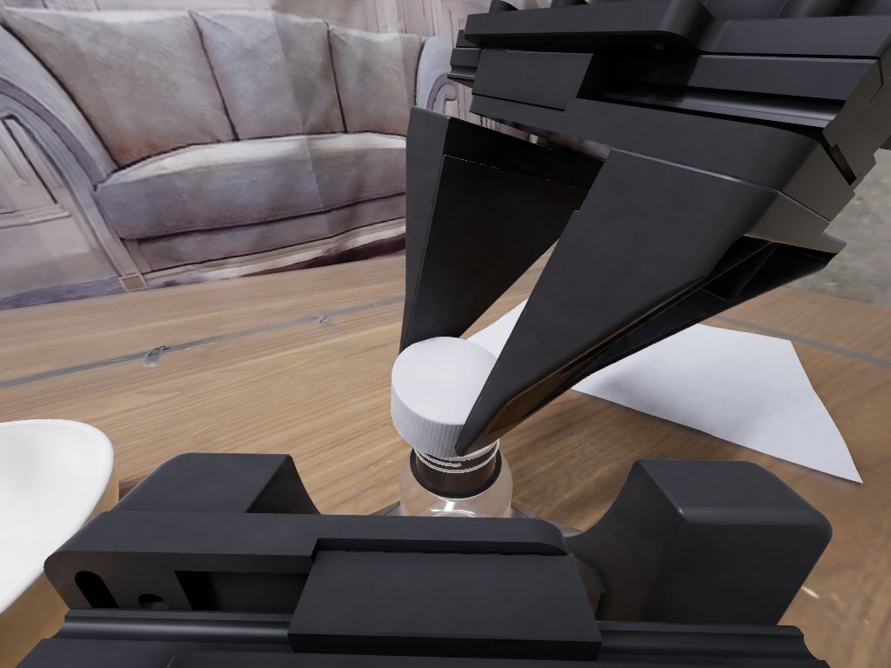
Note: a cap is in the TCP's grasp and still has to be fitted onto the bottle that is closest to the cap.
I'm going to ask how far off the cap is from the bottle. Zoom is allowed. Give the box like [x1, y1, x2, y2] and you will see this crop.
[320, 280, 560, 520]
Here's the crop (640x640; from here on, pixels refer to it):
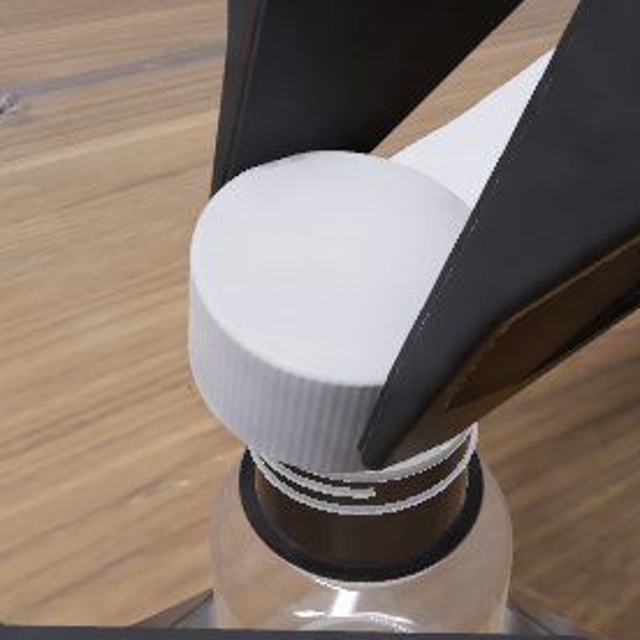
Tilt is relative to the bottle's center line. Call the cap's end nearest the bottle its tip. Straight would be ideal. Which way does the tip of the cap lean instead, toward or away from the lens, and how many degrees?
Away from the lens, 13°
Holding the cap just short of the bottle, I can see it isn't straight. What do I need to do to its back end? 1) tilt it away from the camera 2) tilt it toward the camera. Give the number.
1
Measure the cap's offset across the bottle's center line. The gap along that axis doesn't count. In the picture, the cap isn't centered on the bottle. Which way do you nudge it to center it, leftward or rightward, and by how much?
Rightward, 4.1 mm
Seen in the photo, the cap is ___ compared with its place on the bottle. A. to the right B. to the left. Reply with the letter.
B
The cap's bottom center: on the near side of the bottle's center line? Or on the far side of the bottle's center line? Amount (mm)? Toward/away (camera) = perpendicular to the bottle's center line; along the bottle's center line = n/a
near side, 6.3 mm
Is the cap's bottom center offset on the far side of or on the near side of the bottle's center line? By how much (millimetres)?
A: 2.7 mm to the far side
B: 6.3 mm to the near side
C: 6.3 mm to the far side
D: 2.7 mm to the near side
B
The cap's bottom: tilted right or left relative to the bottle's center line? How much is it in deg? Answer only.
left, 7°
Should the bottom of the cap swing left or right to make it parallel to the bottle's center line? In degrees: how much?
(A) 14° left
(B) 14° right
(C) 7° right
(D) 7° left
C
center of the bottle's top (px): (361, 383)
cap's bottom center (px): (331, 351)
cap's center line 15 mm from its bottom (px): (345, 273)
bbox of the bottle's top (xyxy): [245, 312, 478, 473]
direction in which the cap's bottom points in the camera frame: [-0.11, 0.77, 0.63]
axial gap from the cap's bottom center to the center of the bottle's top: 11.0 mm
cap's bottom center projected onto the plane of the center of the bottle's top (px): (332, 415)
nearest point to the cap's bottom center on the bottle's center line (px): (362, 320)
